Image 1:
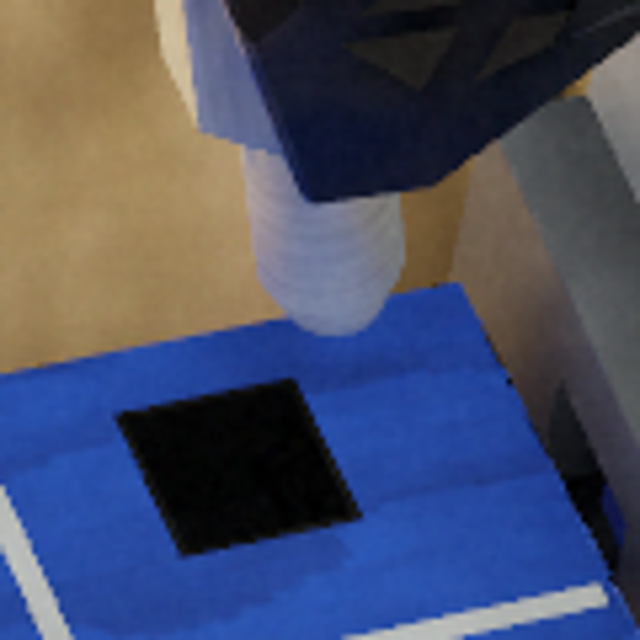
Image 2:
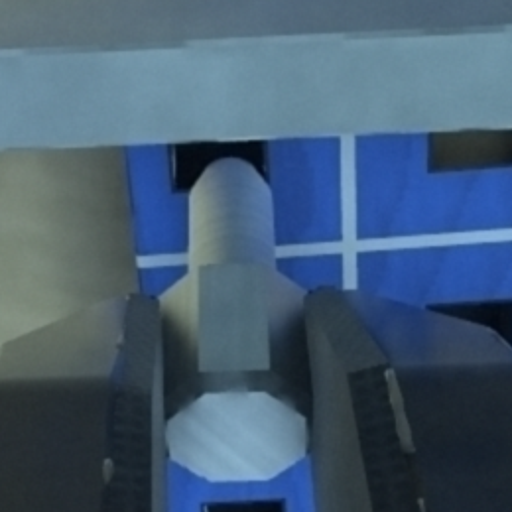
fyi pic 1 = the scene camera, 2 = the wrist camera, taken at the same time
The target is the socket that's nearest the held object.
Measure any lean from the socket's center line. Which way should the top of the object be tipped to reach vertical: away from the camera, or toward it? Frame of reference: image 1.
away
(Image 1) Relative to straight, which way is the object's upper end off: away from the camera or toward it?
Its upper end is off toward the camera.
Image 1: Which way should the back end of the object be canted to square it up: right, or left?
It should be canted right.
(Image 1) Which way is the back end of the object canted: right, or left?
It's canted left.
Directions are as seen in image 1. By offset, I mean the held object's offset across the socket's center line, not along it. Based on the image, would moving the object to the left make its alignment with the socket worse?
No
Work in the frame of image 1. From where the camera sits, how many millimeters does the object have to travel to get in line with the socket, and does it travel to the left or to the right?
2.8 mm, to the left
